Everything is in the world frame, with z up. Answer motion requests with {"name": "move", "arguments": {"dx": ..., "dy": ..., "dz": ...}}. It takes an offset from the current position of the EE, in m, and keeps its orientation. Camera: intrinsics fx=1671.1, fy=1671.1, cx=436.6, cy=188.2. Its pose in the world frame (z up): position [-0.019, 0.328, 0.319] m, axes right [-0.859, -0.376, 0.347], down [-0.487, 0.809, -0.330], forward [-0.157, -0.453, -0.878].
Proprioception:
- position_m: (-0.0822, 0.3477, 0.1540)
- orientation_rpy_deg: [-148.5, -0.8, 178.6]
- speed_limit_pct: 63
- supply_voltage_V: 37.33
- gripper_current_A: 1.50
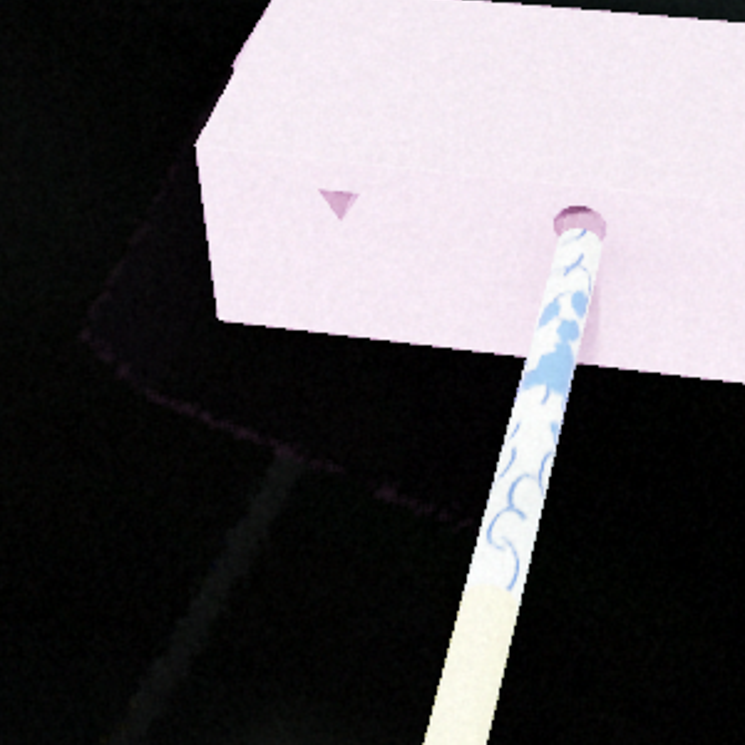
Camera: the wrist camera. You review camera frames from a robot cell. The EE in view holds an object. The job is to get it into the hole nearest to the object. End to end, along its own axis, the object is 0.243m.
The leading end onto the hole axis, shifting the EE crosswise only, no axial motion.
{"name": "move", "arguments": {"dx": 0.0015, "dy": -0.0008, "dz": 0.0016}}

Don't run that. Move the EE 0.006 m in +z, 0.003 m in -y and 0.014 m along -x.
{"name": "move", "arguments": {"dx": -0.0140, "dy": -0.0030, "dz": 0.0060}}
